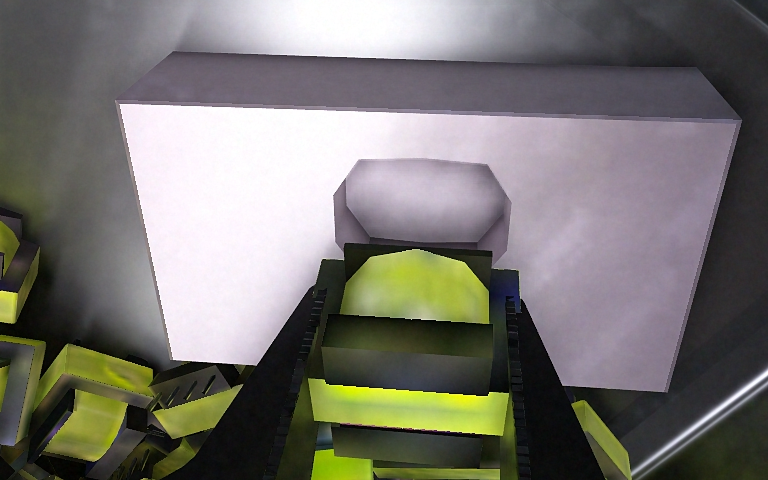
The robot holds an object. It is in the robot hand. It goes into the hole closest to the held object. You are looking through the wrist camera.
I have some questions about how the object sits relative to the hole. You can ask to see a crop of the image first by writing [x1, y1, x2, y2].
[210, 10, 680, 480]
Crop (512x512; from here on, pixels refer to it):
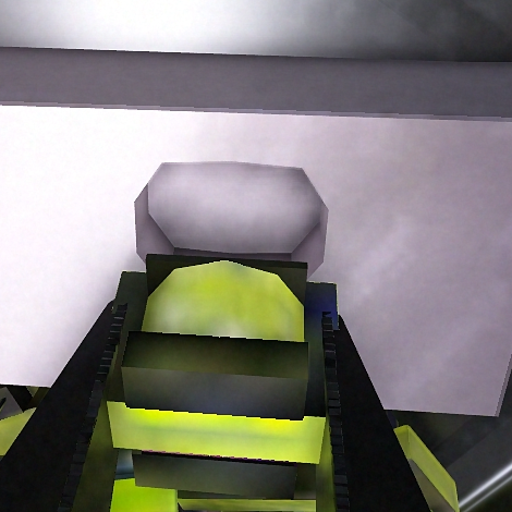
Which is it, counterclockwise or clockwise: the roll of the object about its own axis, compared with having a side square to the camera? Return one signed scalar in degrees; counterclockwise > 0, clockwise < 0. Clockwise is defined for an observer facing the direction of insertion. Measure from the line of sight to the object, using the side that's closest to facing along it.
3
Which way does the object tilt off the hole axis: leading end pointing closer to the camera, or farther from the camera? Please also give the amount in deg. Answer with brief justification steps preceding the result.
Leading end at (227, 300)
10 mm back along its center line: (220, 366)
If it were straight, that would be at (221, 355)
The difference has a component of 12.1 px farther from the camera
At about 7.35 px/mm, that's 12.1 / 7.35 = 1.6 mm
Its tail end leans asin(1.6 / 10) = 9° that way, so its leading end points closer to the camera
So: closer, 9 deg
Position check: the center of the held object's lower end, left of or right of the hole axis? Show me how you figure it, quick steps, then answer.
Leading end at (227, 300), hole at (229, 232)
Gap along the axis ≈ 15.3 mm
Pushed straight in, it lands at (234, 234)
Its miss has a component of 5.0 px right
Scale that way ≈ 7.54 px/mm
Offset = 5.0 / 7.54 = 0.7 mm
So: right
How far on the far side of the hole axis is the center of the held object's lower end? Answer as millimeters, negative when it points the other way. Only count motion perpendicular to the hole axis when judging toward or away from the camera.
0.3
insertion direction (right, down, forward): [0.10, -0.52, 0.85]
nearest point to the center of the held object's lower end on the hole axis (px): (222, 298)
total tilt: 9 deg
